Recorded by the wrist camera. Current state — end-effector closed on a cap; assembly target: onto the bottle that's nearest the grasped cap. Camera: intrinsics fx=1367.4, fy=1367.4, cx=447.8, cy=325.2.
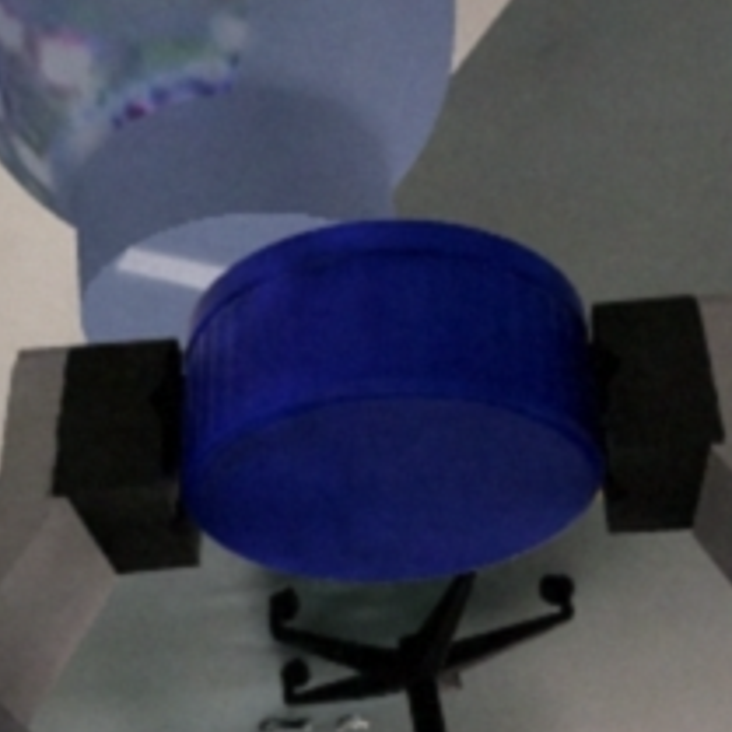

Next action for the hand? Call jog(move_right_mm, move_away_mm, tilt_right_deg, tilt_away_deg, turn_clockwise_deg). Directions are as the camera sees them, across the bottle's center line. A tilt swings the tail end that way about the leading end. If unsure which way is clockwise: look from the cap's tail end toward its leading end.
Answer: jog(-13.5, 3.2, 8, 1, 0)
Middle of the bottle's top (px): (250, 313)
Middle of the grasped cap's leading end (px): (389, 343)
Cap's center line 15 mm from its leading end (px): (396, 473)
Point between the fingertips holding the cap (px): (388, 340)
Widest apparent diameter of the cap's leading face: 401 px
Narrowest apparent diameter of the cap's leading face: 223 px
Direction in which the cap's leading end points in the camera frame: [-0.07, -0.82, 0.57]
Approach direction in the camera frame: [-0.20, -0.82, 0.54]

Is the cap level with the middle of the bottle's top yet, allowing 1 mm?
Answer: No
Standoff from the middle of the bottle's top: 9 mm
